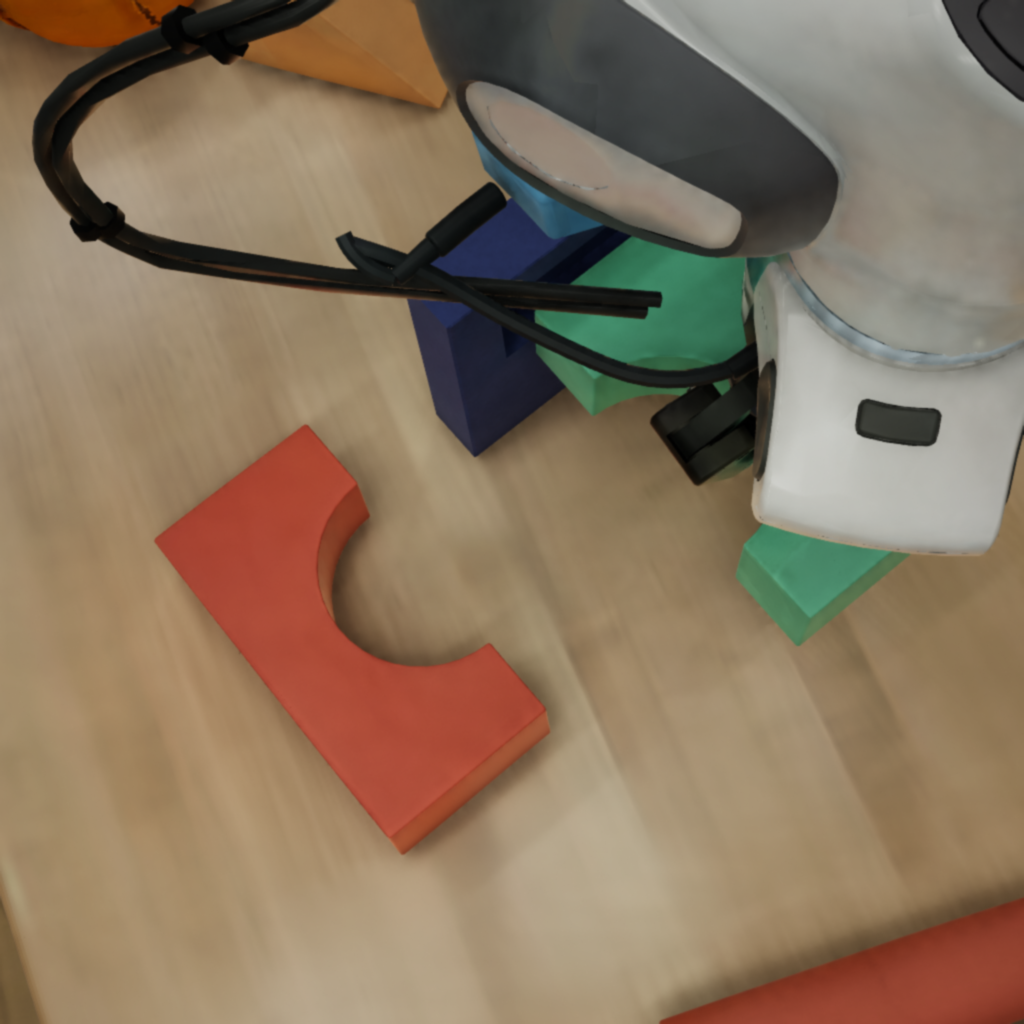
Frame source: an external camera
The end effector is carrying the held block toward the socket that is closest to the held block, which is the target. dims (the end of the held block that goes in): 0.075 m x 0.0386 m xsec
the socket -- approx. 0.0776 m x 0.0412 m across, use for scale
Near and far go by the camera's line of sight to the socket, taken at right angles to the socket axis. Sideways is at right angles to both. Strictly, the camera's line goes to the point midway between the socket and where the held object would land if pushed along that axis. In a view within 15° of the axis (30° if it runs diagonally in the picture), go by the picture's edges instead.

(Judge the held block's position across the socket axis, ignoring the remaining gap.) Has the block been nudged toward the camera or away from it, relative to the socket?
Away from it

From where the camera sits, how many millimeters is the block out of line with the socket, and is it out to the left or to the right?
6.9 mm, to the right

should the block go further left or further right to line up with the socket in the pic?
further left

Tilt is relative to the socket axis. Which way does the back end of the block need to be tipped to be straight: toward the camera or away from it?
The back end needs to be tipped toward the camera.

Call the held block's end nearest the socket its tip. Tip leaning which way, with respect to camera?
Toward the camera.

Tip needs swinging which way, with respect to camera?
Away from the camera.
